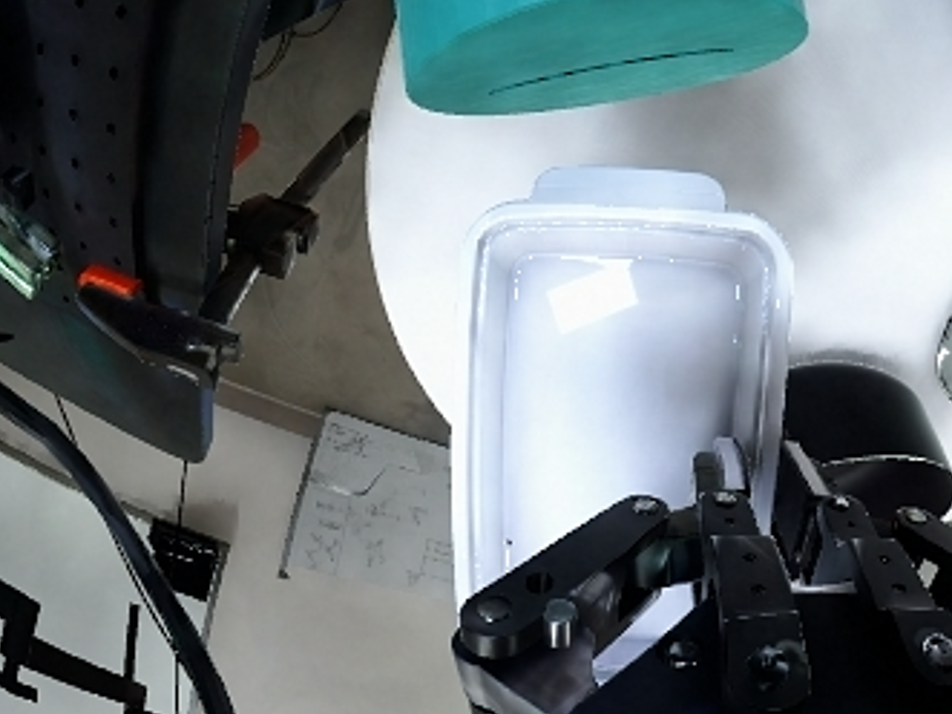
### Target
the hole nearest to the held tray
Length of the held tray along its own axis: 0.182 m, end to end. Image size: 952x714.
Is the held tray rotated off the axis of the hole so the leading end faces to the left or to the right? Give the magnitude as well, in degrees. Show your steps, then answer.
Leading end at [629, 167]
50 mm back along its center line: [618, 333]
If it were straight, that would be at [655, 327]
The difference has a component of 36.7 px to the left
At about 3.32 px/mm, that's 36.7 / 3.32 = 11.1 mm
Its back end leans asin(11.1 / 50) = 13° that way, so its leading end points to the right
So: 13° right
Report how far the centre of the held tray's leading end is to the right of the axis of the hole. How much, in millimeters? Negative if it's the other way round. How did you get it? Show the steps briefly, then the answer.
Leading end at [629, 167], hole at [608, 65]
Gap along the axis ≈ 33.9 mm
Pushed straight in, it lands at [612, 61]
Its miss has a component of 4.4 px to the right
Scale that way ≈ 3.33 px/mm
Offset = 4.4 / 3.33 = 1.3 mm
So: 1.3
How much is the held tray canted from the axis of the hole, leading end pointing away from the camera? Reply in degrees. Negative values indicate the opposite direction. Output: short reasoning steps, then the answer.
If it were straight, the held tray would be seen about 86° from end-on
It's seen about 72° from end-on
Its back end leans 86 - 72 = 14° nearer to the camera, so its leading end points further from the camera
So: 14
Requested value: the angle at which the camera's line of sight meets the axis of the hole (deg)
74
